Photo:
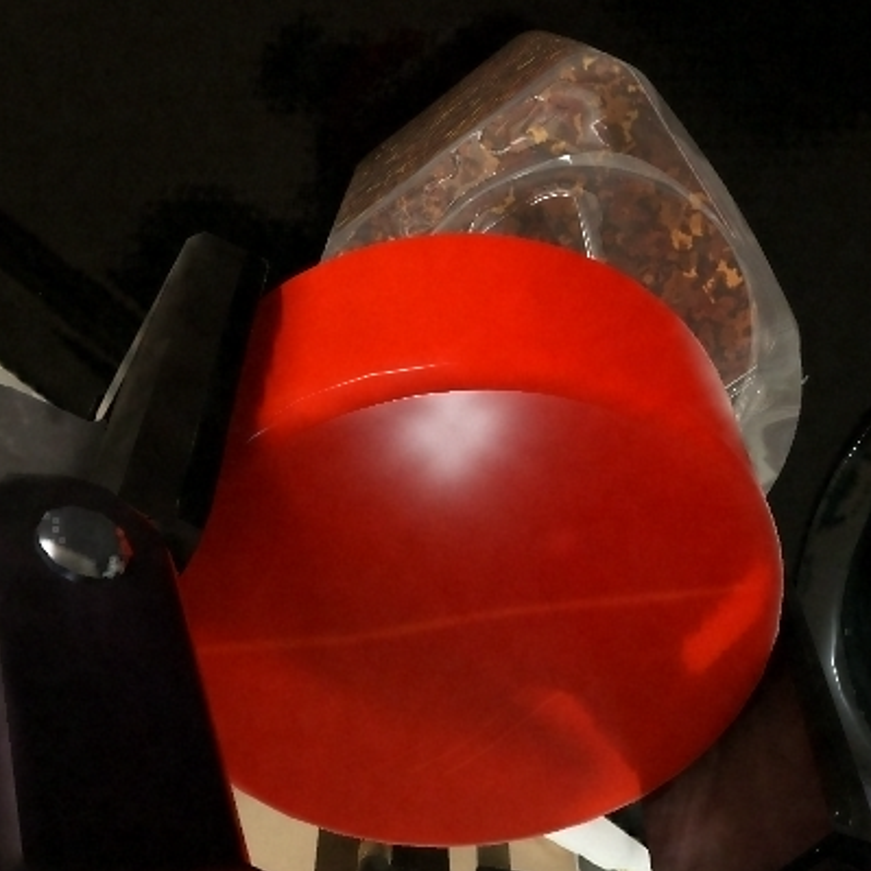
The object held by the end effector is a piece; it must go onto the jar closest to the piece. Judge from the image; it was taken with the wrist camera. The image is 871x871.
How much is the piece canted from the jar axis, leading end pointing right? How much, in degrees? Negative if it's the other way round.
+3
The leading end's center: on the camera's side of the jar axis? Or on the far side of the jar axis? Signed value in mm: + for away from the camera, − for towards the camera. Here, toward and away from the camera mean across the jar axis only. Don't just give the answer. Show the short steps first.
Leading end at x=457, y=496, jar at x=598, y=408
Gap along the axis ≈ 24.8 mm
Pushed straight on, it lands at x=449, y=412
Its miss has a component of 36.8 px towards the camera
Scale that way ≈ 7.9 px/mm
Offset = 36.8 / 7.9 = 4.7 mm
=> -4.7
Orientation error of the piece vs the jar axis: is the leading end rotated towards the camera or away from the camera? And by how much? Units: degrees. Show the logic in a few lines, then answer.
If it were straight, the piece would be seen about 24° from end-on
It's seen about 36° from end-on
Its tail end leans 36 - 24 = 12° away from the camera, so its leading end points towards the camera
=> 12° towards
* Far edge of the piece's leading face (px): x=525, y=686
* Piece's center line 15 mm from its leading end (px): x=466, y=595
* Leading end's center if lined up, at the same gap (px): x=635, y=490
